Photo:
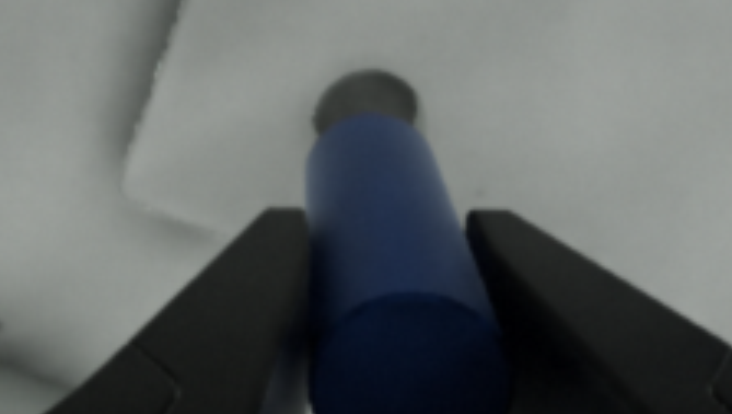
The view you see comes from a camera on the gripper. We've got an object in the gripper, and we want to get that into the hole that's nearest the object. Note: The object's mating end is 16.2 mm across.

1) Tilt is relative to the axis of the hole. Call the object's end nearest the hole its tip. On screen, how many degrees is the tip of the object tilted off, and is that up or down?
5°, up
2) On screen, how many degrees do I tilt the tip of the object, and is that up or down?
5°, down
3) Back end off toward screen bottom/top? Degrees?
Toward screen bottom, 5°
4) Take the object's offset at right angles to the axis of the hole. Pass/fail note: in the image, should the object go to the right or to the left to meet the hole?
To the right
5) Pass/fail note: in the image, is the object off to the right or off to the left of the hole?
Off to the left
